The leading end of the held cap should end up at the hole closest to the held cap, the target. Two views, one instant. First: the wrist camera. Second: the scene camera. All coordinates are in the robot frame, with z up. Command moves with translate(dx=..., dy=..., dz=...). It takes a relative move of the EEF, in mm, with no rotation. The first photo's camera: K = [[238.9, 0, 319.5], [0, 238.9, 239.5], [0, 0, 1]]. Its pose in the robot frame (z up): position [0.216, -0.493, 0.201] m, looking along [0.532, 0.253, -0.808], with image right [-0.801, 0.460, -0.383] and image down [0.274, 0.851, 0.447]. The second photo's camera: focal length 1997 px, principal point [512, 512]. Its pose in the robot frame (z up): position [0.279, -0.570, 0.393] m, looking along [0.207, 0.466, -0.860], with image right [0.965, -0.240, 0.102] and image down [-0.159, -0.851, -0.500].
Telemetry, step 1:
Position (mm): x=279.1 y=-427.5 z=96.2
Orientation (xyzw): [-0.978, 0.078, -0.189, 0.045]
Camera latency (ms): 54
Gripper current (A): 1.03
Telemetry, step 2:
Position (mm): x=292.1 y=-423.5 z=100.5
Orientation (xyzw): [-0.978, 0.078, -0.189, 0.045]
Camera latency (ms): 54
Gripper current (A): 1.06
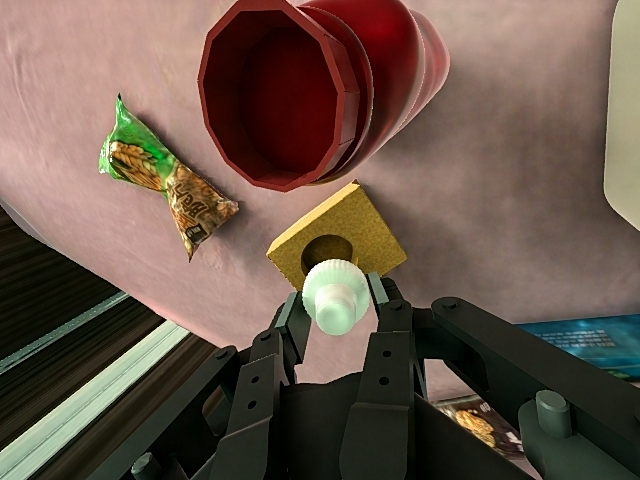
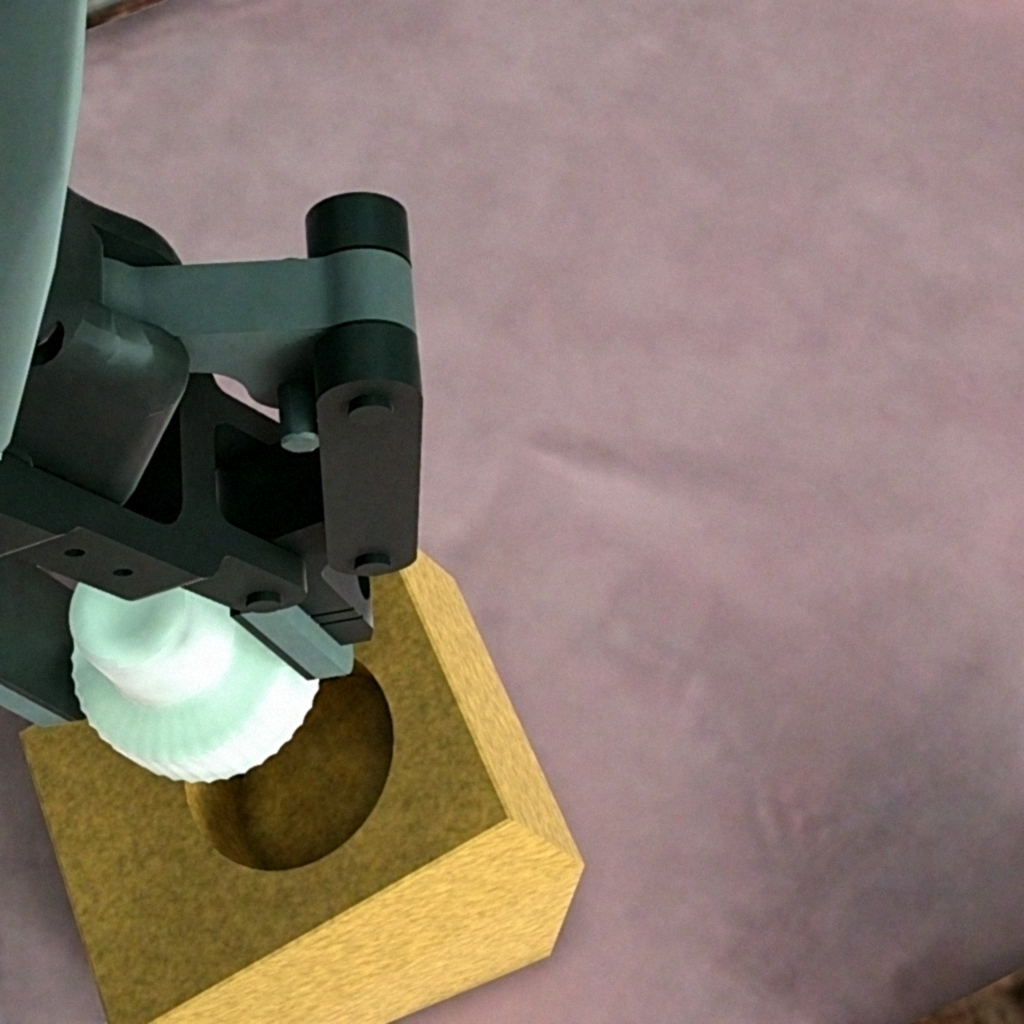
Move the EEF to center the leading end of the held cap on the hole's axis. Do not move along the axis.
translate(dx=-1.5, dy=-7.7, dz=-0.8)
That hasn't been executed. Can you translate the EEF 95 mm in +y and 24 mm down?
translate(dx=0.0, dy=95.0, dz=-24.0)
